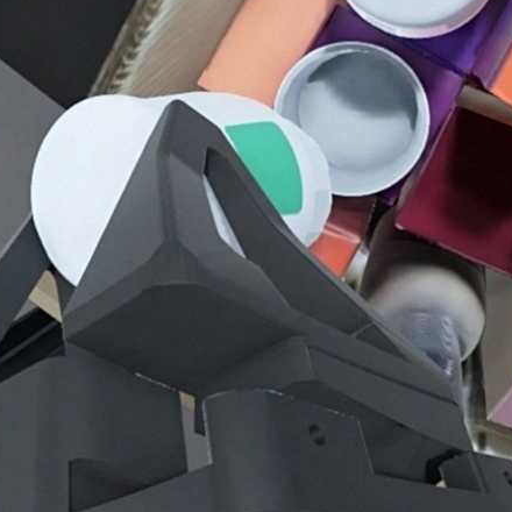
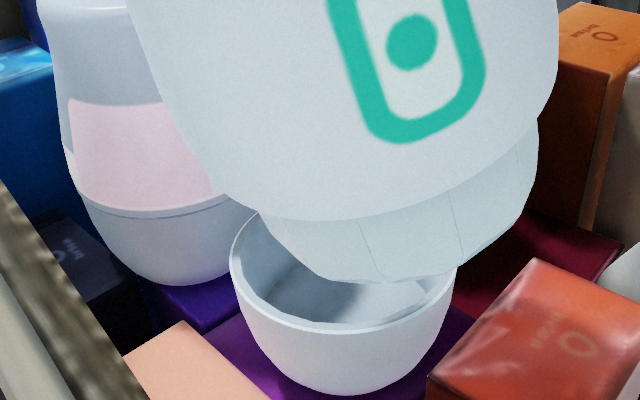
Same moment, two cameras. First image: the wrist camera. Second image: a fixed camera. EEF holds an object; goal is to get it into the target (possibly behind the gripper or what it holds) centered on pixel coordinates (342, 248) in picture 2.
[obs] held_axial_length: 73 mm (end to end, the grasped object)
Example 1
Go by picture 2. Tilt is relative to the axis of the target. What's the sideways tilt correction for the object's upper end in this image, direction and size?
Right, 13.9°

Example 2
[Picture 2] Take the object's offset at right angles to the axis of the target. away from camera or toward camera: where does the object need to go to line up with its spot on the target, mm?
away from camera, 25 mm

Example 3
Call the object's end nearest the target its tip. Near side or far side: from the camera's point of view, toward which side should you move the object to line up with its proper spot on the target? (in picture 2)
Far side

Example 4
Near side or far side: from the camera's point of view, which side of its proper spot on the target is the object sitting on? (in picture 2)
Near side

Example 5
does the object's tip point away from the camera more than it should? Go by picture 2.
yes

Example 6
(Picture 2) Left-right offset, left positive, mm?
-11 mm

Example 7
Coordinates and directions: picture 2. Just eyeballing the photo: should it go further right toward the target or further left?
It should go further left.
